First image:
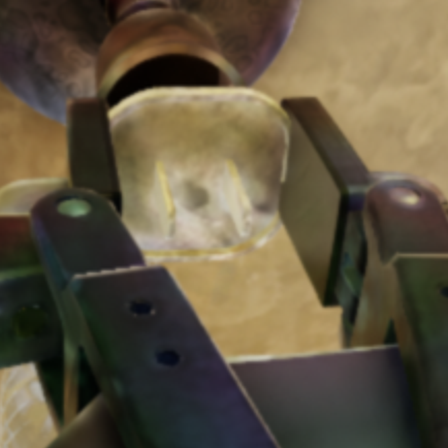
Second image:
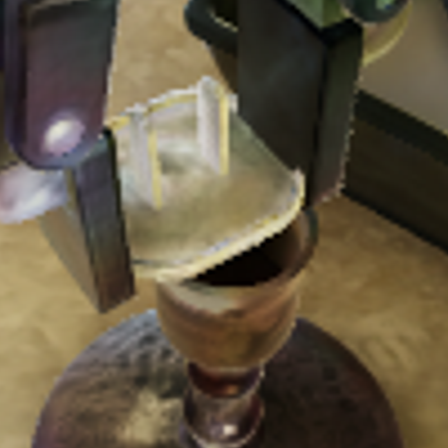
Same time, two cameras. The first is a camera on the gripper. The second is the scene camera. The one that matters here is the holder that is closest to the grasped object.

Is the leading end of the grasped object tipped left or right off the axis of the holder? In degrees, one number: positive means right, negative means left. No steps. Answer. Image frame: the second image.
1
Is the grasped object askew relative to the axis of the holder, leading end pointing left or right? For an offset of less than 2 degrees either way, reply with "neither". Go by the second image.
neither
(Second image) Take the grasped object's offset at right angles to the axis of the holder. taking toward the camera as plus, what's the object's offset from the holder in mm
-5.3 mm
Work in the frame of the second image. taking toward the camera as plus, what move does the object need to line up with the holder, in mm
+5.3 mm
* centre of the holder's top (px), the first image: [172, 120]
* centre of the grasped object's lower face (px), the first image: [191, 172]
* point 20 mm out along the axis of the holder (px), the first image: [186, 173]
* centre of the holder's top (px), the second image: [229, 223]
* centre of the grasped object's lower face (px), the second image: [181, 184]
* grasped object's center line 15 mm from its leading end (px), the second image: [178, 119]
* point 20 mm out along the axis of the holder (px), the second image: [233, 137]
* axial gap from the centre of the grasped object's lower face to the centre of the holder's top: 3.7 mm
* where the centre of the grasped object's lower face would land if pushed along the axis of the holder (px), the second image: [182, 198]
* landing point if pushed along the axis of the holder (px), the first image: [189, 163]
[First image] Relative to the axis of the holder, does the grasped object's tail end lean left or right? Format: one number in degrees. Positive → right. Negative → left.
1
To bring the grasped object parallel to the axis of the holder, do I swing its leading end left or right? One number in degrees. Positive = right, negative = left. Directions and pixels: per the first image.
1
